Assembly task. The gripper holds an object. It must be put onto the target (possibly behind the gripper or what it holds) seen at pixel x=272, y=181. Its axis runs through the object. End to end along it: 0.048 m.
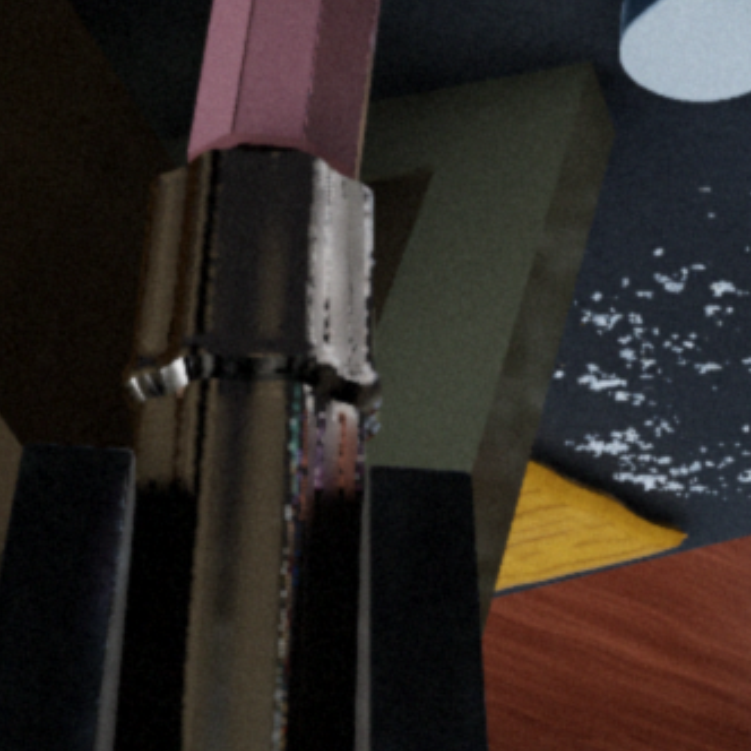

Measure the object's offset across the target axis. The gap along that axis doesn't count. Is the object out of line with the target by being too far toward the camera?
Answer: Yes
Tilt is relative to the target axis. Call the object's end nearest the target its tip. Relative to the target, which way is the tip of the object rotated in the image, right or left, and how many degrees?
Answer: Left, 5 degrees
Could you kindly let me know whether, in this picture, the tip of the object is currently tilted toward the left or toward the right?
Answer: The tip is tilted toward the left.
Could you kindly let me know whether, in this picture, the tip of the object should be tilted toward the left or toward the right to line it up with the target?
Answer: The tip should be tilted toward the right.
